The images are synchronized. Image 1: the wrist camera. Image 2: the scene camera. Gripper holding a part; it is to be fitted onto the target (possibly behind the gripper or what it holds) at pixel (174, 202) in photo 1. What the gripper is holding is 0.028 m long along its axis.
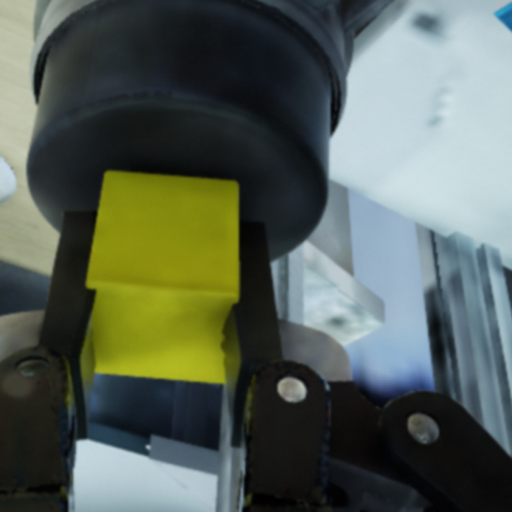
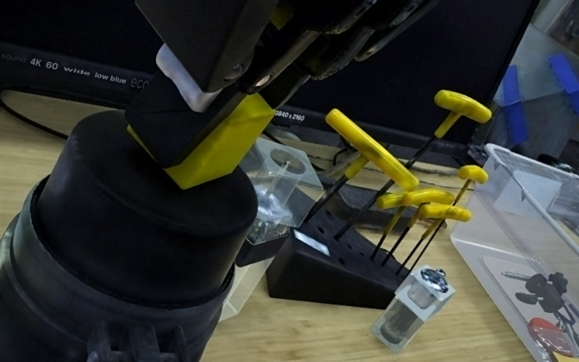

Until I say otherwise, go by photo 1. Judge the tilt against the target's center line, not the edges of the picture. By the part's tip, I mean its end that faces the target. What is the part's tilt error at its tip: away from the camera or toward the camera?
The tip is off by 8° away from the camera.
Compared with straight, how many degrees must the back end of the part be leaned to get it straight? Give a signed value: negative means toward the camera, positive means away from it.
+8°
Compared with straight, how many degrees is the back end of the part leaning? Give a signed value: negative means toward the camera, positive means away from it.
-8°
